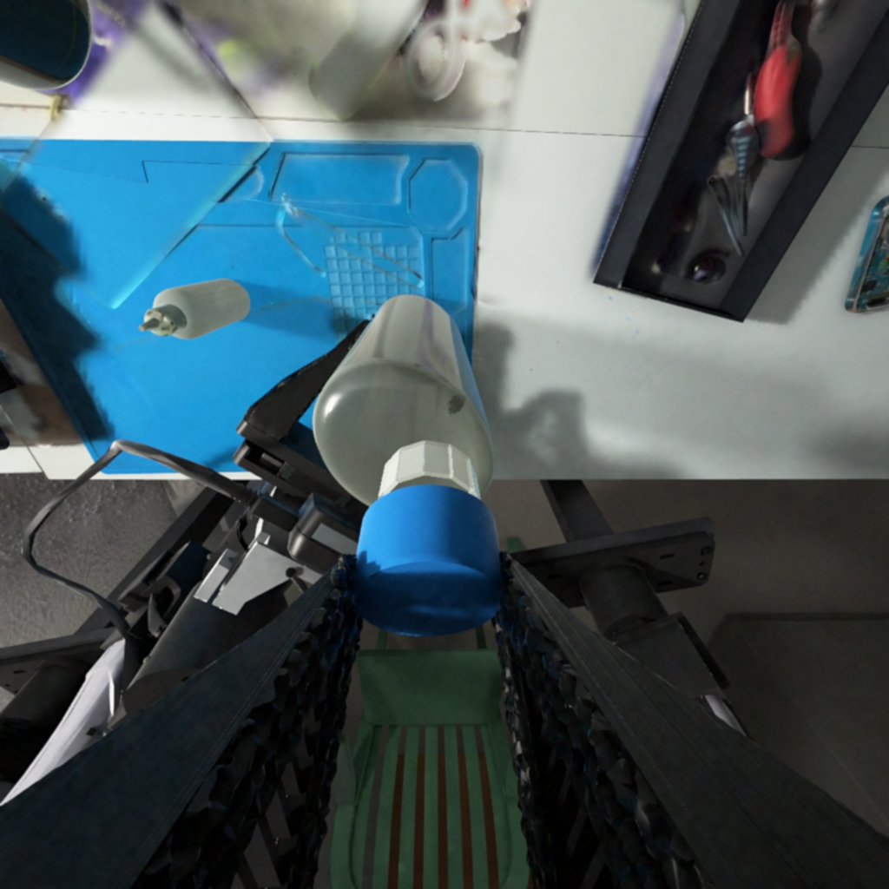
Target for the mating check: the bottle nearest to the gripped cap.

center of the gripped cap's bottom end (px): [429, 531]
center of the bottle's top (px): [429, 515]
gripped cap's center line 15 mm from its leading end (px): [428, 579]
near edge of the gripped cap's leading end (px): [429, 484]
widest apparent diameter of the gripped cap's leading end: 133 px
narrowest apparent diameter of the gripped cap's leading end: 83 px
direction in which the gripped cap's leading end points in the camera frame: [-0.03, -0.64, 0.77]
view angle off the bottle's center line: 41.0 deg
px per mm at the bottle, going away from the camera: 2.5
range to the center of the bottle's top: 11.3 cm
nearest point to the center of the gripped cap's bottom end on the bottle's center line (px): [428, 531]
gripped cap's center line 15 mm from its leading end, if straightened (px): [428, 573]
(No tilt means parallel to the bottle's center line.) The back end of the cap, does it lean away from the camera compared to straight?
Yes
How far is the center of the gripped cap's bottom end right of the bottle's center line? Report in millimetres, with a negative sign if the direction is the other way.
0
